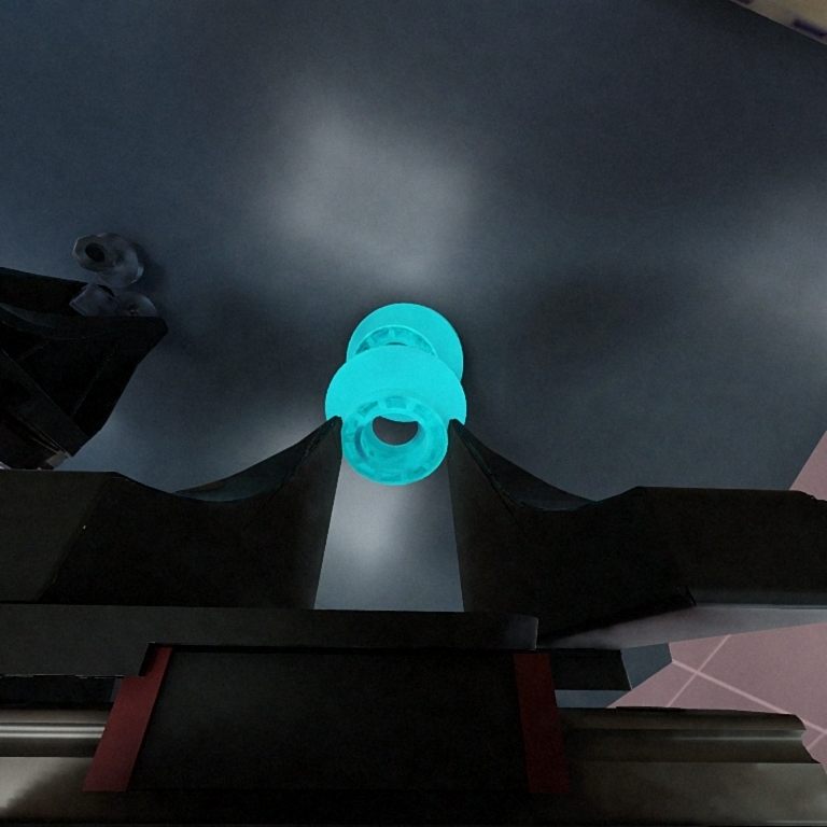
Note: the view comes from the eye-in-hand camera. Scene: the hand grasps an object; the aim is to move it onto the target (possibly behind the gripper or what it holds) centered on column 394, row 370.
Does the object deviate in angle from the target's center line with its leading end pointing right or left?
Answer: left
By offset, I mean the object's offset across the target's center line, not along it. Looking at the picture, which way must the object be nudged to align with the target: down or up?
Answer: Up
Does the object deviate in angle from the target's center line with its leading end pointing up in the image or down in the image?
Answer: up
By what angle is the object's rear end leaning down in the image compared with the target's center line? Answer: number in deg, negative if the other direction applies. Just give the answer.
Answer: 15
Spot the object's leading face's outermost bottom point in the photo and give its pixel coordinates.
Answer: (397, 468)
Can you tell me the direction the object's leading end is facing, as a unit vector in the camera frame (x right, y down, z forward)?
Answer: [-0.01, -0.48, 0.88]
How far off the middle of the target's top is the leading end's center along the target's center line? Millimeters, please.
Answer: Unclear from nearly end-on: roughly 6 to 25 mm. A side view would help.
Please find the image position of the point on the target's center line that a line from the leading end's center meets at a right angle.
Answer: (389, 374)
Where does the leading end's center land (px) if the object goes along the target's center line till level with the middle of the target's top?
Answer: (400, 406)
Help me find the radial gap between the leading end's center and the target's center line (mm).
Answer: 17.2 mm
